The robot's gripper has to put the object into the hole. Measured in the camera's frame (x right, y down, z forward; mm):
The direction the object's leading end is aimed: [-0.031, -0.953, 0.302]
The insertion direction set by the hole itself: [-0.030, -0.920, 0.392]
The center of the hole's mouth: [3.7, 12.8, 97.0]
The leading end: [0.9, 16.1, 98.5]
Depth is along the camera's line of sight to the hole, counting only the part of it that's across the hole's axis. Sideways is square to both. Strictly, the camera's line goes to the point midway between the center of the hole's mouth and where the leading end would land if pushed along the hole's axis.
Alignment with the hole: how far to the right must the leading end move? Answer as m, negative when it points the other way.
0.003
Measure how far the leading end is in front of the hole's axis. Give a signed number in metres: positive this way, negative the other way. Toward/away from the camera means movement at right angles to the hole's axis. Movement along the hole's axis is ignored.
-0.003
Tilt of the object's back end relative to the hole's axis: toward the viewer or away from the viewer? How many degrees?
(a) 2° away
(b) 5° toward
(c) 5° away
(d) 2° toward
c
